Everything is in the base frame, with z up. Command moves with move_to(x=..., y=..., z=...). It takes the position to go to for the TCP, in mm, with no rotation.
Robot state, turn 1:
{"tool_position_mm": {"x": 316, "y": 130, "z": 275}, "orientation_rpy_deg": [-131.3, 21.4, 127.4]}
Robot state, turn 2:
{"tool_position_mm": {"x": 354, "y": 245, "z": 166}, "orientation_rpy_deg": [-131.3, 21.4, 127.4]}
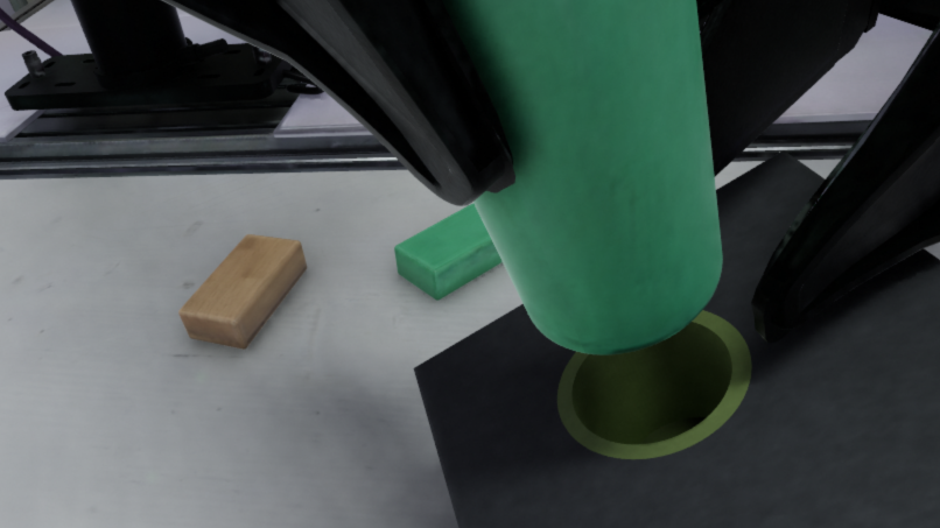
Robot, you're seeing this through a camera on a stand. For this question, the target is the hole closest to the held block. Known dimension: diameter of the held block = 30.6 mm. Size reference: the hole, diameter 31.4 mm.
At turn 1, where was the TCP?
{"x": 316, "y": 130, "z": 275}
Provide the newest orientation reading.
[-131.3, 21.4, 127.4]
